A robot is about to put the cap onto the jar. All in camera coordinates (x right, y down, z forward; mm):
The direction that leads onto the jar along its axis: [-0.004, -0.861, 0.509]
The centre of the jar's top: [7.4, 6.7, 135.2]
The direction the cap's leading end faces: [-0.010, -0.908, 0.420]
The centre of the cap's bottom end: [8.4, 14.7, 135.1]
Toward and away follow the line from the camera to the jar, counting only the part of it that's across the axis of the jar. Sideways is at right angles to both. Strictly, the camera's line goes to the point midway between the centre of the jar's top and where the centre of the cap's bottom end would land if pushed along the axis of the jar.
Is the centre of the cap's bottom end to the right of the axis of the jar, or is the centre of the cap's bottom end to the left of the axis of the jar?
right

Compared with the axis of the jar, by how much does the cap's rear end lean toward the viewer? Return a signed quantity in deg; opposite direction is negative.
-6

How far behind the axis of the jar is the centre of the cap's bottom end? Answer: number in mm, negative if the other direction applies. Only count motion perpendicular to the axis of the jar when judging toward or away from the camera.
+4.1
